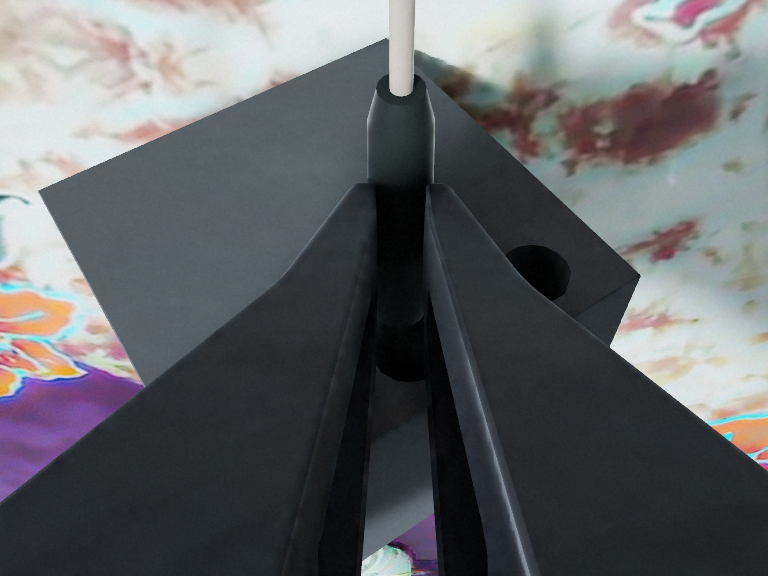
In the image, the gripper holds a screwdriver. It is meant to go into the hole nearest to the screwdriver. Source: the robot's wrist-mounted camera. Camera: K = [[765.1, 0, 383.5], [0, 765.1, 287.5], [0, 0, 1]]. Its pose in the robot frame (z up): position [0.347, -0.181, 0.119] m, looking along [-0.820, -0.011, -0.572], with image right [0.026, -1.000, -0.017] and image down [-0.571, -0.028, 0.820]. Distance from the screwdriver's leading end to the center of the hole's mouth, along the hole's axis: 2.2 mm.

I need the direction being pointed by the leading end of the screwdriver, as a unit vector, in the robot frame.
[-1.00, -0.04, -0.02]

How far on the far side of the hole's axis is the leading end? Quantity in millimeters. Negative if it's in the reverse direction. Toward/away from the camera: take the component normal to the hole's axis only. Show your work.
Leading end at x=399, y=309, hole at x=408, y=348
Gap along the axis ≈ 2.2 mm
Pushed straight in, it lands at x=399, y=316
Its miss has a component of 31.2 px away from the camera
Scale that way ≈ 4.99 px/mm
Offset = 31.2 / 4.99 = 6.3 mm
Answer: 6.3

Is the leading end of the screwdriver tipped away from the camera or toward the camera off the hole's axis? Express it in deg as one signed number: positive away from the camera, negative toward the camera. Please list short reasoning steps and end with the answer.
If it were straight, the screwdriver would be seen about 33° from end-on
It's seen about 32° from end-on
Its tail end leans 33 - 32 = 1° toward the camera, so its leading end points away from the camera
Answer: 1

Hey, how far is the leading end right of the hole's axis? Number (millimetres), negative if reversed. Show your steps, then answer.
Leading end at x=399, y=309, hole at x=408, y=348
Gap along the axis ≈ 2.2 mm
Pushed straight in, it lands at x=399, y=316
Its miss has a component of 9.8 px left
Scale that way ≈ 5.85 px/mm
Offset = 9.8 / 5.85 = 1.7 mm
Answer: -1.7

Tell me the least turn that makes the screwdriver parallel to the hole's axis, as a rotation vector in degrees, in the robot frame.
[0, 1, 0]

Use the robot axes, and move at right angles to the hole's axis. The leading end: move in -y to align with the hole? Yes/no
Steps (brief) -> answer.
Move right ≈ 1.7 mm, along [0.04, -1.00, 0.00]
Move away from the camera ≈ -6.3 mm, along [0.00, 0.00, -1.00]
y: 1.7 × -1.0 + -6.3 × 0.0 = -1.7 mm
Answer: yes
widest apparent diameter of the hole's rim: 77 px
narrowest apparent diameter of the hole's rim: 66 px
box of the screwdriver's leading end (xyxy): [373, 288, 424, 331]
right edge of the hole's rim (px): x=447, y=348
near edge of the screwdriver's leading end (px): x=398, y=331
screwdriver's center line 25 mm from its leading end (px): x=399, y=217
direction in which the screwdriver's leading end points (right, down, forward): [0.01, 0.56, 0.83]
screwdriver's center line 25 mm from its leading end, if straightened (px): x=398, y=214
